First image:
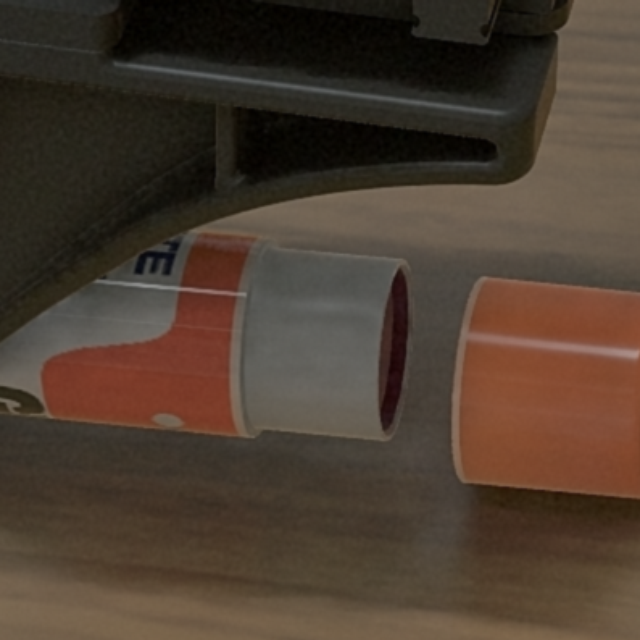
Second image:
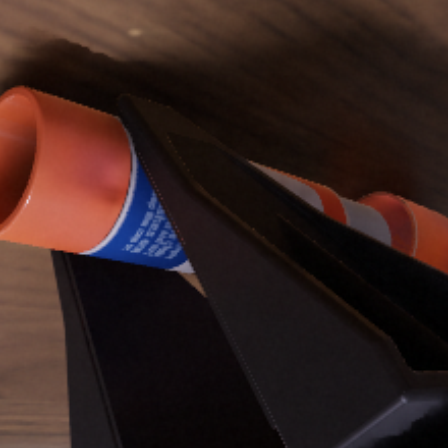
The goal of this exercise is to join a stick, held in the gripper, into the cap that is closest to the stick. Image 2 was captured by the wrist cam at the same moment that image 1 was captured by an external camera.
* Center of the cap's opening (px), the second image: (373, 240)
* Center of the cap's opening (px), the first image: (472, 379)
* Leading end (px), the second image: (354, 250)
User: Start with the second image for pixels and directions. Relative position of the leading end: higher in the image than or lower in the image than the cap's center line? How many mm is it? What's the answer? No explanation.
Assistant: 3.9 mm lower
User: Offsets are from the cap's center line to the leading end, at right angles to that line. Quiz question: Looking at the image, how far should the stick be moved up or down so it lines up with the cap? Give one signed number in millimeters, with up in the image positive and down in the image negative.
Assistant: +3.9 mm
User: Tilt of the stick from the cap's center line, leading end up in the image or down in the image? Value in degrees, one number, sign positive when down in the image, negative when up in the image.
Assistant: -1
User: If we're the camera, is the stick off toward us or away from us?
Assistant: toward us
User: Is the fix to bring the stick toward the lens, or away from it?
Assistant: Away from the lens, 2.8 mm.
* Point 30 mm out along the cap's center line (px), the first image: (253, 358)
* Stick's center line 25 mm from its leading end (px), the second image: (288, 233)
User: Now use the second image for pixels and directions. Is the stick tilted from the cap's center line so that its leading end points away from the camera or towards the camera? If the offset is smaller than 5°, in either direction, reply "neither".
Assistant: neither
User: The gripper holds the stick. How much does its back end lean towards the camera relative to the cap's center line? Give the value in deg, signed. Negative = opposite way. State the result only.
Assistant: 0
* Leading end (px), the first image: (396, 350)
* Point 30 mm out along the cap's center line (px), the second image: (299, 217)
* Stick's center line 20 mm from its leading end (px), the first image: (248, 336)
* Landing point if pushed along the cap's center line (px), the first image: (469, 357)
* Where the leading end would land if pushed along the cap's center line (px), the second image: (376, 256)
